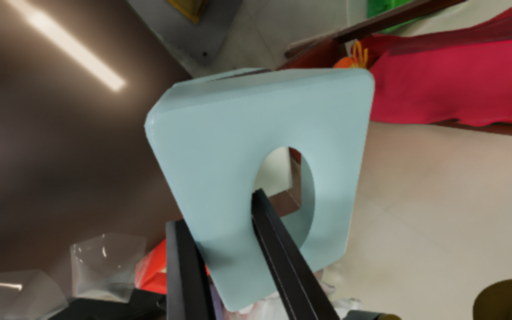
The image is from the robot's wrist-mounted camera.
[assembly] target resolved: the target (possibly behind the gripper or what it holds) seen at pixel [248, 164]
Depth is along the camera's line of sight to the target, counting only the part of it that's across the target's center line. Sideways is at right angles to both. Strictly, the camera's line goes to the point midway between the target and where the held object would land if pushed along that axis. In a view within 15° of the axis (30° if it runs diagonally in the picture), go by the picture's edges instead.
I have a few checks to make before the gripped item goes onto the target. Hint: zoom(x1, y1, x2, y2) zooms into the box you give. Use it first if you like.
zoom(120, 0, 380, 260)
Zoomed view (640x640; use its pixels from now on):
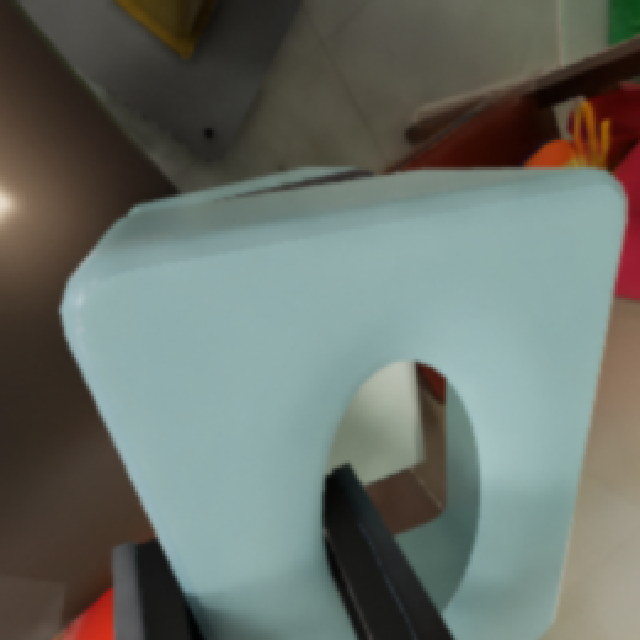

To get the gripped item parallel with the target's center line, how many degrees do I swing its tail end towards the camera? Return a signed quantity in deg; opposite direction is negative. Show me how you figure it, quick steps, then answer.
Leading end at (326, 414)
50 mm back along its center line: (381, 490)
If it were straight, that would be at (382, 491)
The difference has a component of 1.4 px nearer to the camera
At about 2.46 px/mm, that's 1.4 / 2.46 = 0.6 mm
Its tail end leans asin(0.6 / 50) = 1° that way, so its leading end points further from the camera
So: -1

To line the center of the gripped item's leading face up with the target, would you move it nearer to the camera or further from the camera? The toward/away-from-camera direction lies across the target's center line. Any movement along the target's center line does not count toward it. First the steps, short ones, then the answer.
Leading end at (326, 414), target at (315, 404)
Gap along the axis ≈ 3.8 mm
Pushed straight on, it lands at (323, 410)
Its miss has a component of 9.8 px further from the camera
Scale that way ≈ 2.12 px/mm
Offset = 9.8 / 2.12 = 4.6 mm
So: Nearer

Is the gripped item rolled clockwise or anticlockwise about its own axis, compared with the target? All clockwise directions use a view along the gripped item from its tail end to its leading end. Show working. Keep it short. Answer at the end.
Across its leading end, its midline runs from (180, 458) to (449, 377)
Matched to the target, that would run from (184, 466) to (449, 370)
So it's rolled about 4° clockwise
So: Clockwise

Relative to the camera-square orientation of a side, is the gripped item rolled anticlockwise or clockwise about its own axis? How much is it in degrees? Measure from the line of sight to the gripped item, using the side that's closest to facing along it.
Clockwise, 23 degrees

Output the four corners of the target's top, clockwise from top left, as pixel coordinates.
(142, 315), (404, 242), (427, 462), (240, 538)

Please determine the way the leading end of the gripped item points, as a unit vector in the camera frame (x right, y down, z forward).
[-0.34, -0.39, 0.86]

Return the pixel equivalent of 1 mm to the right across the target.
2.5
